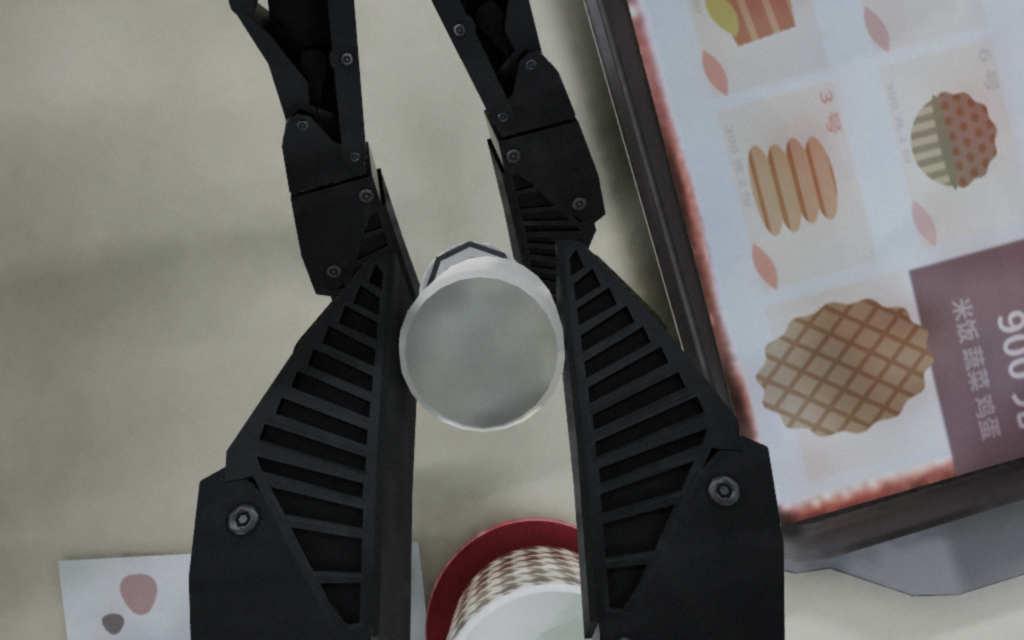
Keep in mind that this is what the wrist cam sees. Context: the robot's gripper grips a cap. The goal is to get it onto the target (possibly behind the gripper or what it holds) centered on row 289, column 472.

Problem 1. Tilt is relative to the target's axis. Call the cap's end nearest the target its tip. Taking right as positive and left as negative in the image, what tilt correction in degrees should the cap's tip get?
-3°
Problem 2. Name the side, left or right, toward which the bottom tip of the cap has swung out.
right
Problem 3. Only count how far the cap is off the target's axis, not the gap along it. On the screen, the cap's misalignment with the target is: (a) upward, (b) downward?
(b) downward
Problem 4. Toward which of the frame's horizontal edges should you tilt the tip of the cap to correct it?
Toward the bottom edge
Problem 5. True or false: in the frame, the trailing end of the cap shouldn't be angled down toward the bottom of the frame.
True
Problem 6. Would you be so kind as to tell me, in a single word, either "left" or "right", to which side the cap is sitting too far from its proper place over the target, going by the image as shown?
right
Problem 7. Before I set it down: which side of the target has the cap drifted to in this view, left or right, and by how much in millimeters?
Right, 3.7 millimeters
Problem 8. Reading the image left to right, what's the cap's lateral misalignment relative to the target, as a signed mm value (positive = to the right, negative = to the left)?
+3.7 mm
